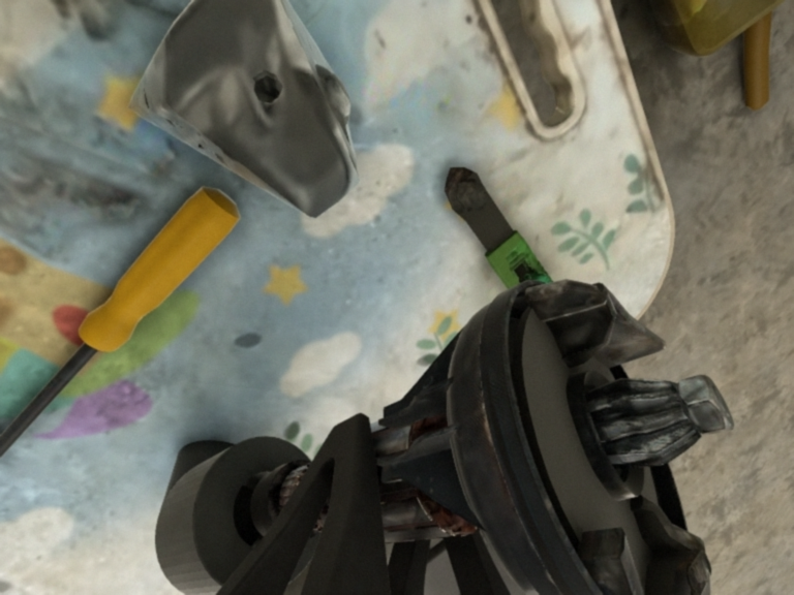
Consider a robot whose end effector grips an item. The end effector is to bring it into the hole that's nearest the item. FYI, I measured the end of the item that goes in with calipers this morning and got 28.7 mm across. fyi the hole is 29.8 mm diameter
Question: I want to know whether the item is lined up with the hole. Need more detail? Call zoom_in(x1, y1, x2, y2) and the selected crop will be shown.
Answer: zoom_in(170, 305, 460, 595)
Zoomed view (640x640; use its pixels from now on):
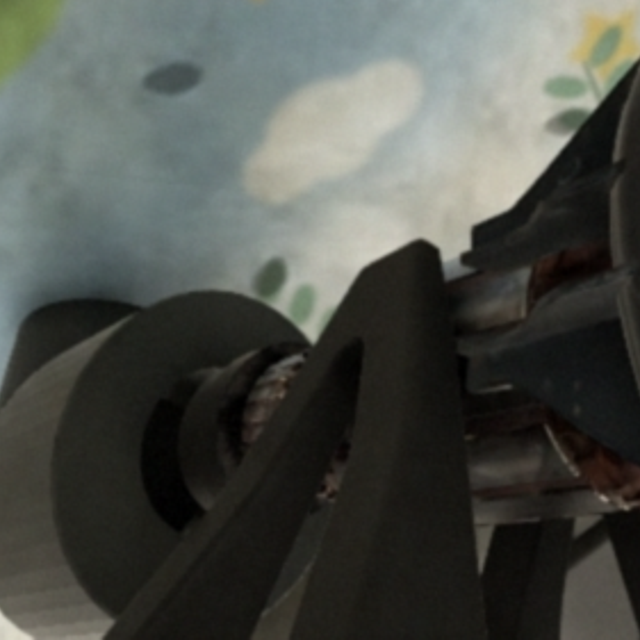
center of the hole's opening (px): [215, 449]
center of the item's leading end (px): [241, 439]
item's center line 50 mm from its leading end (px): [406, 400]
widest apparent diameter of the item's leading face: 157 px
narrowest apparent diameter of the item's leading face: 125 px
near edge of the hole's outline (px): [141, 473]
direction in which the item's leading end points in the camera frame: [-0.69, 0.42, 0.60]
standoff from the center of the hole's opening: 10 mm
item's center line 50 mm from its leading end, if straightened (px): [405, 386]
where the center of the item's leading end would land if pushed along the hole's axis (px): [214, 447]

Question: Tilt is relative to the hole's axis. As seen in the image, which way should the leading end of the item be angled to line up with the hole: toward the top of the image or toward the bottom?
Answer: bottom

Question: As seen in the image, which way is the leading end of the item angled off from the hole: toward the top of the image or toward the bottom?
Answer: top

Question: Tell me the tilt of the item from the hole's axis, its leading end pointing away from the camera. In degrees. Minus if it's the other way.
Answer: 0
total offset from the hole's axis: 0 mm
